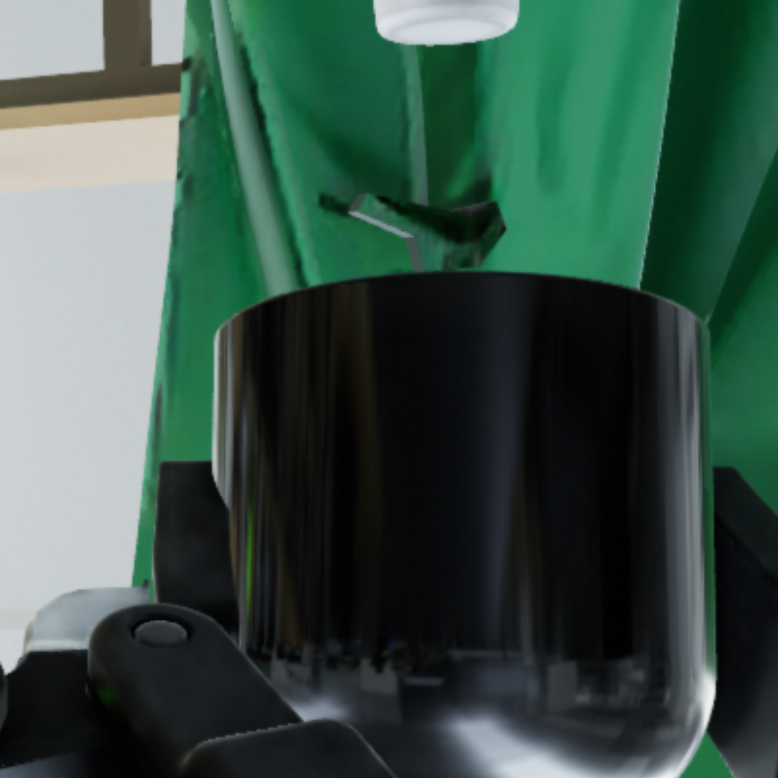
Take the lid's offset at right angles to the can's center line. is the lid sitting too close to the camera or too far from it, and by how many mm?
too close to the camera, 3 mm
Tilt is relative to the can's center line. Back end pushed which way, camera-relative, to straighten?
Away from the camera.
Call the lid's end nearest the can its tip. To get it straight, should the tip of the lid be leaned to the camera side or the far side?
Lean it 15.2° to the camera side.
